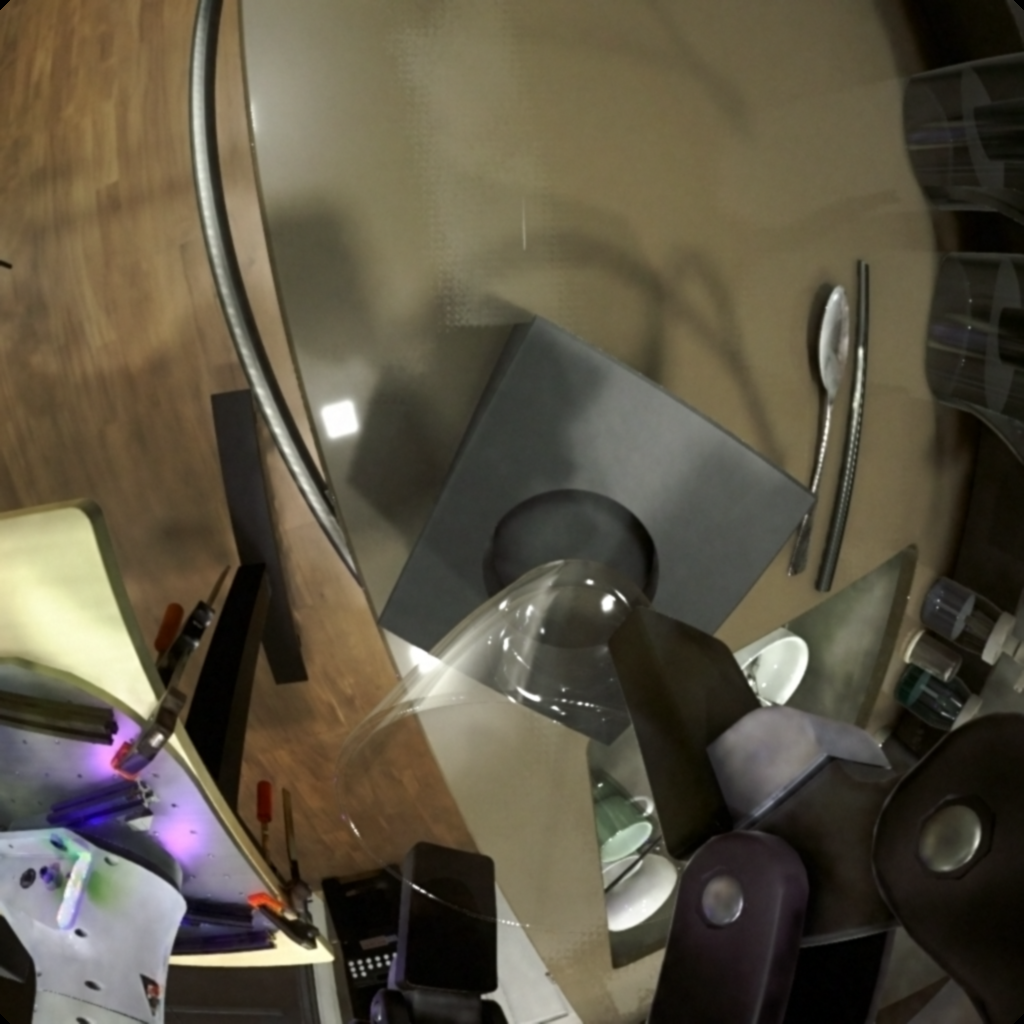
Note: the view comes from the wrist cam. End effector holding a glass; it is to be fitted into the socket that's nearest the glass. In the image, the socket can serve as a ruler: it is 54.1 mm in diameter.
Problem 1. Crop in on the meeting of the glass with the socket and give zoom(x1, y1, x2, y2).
zoom(370, 380, 940, 950)
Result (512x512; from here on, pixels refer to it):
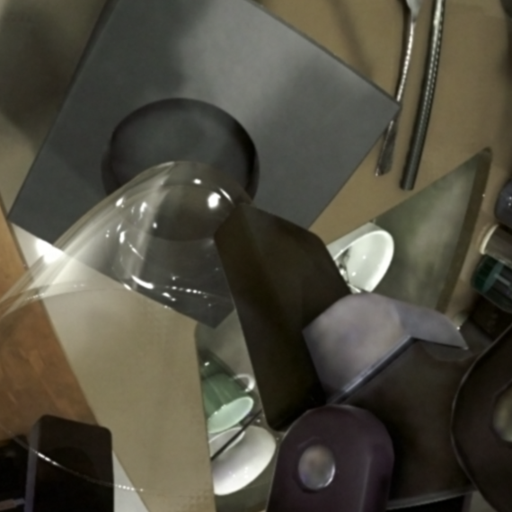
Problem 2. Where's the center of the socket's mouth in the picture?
(179, 175)
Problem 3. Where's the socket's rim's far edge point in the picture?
(171, 240)
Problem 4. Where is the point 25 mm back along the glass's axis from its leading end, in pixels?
(177, 269)
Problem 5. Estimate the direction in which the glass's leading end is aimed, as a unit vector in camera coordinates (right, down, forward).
[0.19, -0.33, 0.92]
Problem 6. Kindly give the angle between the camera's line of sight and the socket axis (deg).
27
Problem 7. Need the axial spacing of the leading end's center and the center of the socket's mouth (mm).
10.5
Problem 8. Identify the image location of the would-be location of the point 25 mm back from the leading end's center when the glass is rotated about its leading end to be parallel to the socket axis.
(178, 268)
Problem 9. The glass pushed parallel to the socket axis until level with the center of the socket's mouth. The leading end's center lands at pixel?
(185, 205)
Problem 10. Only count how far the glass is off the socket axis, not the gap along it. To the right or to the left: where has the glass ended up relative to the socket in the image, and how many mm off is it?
To the right, 3.3 mm
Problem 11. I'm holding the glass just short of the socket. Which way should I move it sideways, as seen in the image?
Left.
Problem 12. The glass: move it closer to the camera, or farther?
Closer
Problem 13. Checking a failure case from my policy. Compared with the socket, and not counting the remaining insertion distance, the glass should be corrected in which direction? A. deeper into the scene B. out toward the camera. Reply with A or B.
B
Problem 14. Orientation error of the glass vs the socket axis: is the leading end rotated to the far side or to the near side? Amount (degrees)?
0 deg
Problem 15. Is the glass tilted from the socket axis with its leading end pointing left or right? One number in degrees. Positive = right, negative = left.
+1
